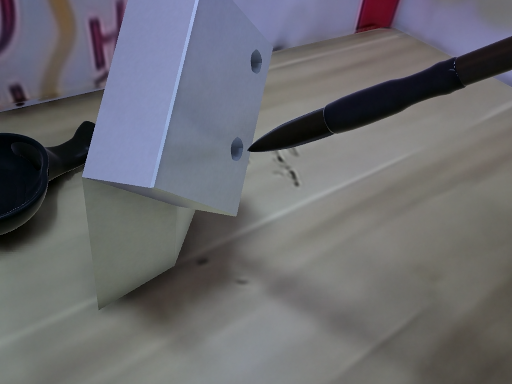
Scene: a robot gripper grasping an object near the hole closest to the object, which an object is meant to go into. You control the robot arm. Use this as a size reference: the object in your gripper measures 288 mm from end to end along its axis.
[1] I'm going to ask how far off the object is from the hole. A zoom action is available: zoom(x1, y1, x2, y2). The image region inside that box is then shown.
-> zoom(210, 90, 340, 220)
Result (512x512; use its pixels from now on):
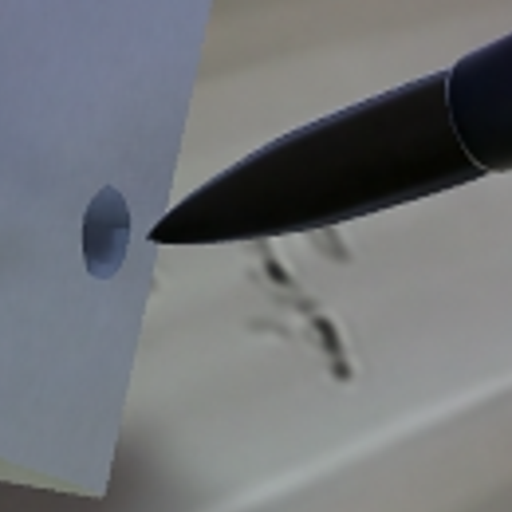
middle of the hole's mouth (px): (106, 233)
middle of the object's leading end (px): (148, 238)
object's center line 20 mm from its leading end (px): (324, 172)
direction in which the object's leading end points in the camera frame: [-0.74, 0.21, 0.64]
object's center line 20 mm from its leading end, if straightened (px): (354, 258)
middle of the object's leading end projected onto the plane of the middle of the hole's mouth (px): (103, 233)

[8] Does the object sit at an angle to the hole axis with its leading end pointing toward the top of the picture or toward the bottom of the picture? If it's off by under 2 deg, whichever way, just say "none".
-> down

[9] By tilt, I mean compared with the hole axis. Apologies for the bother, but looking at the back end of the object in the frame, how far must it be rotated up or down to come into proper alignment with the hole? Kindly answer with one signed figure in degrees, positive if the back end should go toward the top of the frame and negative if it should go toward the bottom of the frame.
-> -20°

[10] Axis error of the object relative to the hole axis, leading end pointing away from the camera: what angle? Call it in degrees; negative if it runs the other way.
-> +13

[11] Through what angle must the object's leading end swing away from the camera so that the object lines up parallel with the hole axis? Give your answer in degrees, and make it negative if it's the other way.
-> -13
